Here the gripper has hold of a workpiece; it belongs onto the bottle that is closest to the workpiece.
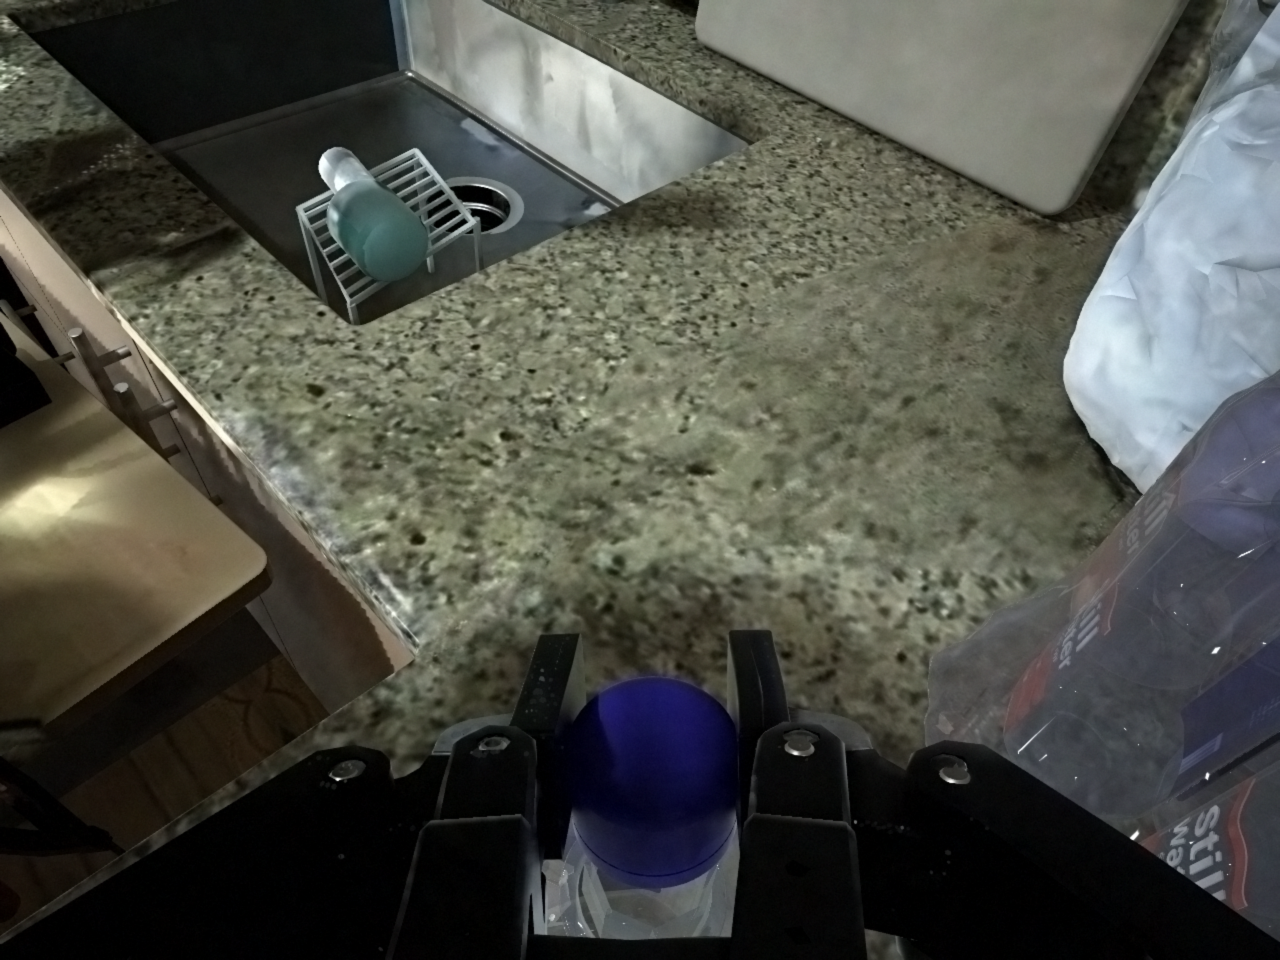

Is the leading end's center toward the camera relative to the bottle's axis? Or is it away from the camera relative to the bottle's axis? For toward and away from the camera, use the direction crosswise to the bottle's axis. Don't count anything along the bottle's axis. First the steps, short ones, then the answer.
Leading end at (654, 809), bottle at (652, 862)
Gap along the axis ≈ 5.6 mm
Pushed straight on, it lands at (651, 819)
Its miss has a component of 40.1 px away from the camera
Scale that way ≈ 5.72 px/mm
Offset = 40.1 / 5.72 = 7.0 mm
=> away
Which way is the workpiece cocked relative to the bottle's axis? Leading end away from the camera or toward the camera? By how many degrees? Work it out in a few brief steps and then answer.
Leading end at (654, 809)
20 mm back along its center line: (652, 738)
If it were straight, that would be at (666, 765)
The difference has a component of 23.9 px away from the camera
At about 5.96 px/mm, that's 23.9 / 5.96 = 4.0 mm
Its tail end leans asin(4.0 / 20) = 12° that way, so its leading end points toward the camera
=> toward, 12 deg
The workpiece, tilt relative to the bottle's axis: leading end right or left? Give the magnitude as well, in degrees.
right, 10 deg
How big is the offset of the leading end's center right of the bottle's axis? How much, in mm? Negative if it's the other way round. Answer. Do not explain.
-2.2
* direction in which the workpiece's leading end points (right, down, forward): [0.02, 0.81, 0.59]
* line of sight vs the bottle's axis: 17 deg
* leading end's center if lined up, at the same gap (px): (655, 852)
